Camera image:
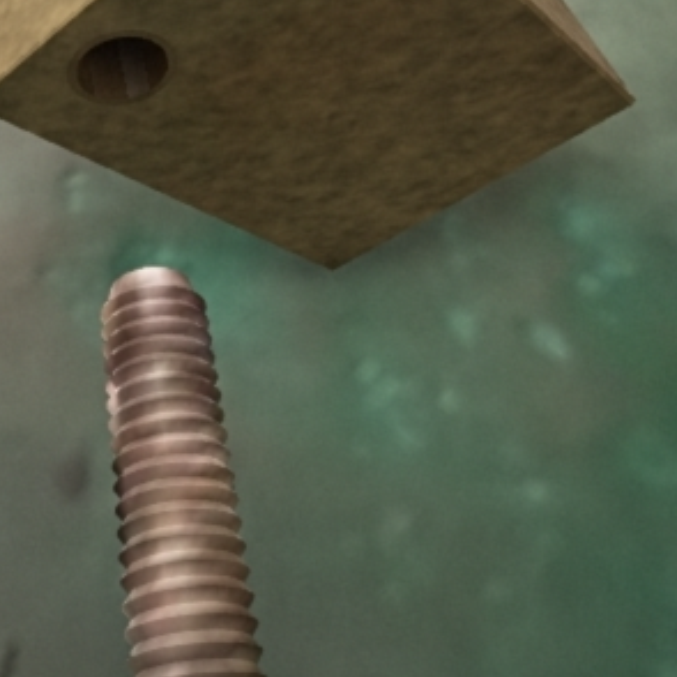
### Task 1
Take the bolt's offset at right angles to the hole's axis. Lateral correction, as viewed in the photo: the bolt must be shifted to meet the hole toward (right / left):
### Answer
Right
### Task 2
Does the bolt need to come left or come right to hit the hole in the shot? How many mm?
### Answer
Right, 1.6 mm
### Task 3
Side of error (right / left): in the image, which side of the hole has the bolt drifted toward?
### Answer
Left
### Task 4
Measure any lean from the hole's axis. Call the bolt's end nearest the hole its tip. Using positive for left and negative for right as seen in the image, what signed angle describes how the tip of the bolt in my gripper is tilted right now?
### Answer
-3°
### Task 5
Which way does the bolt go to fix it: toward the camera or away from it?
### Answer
Toward the camera, 3.6 mm.
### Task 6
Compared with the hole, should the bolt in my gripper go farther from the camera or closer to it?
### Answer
It should go closer to the camera.
